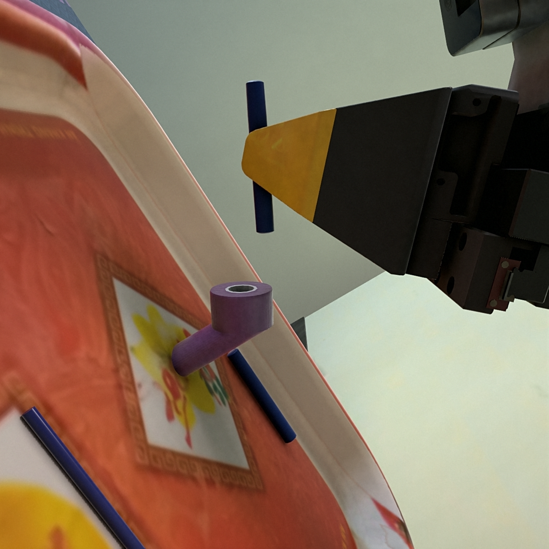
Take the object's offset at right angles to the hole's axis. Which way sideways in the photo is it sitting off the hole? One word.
right

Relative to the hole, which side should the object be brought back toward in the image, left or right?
Left

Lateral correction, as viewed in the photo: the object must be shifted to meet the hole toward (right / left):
Left

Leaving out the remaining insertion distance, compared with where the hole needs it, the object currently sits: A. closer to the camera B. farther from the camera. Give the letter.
B

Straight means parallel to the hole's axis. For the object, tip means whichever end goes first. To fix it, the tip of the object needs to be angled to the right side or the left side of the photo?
It needs to be angled to the left side.

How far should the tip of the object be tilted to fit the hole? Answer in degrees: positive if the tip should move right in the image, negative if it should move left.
-2.6°
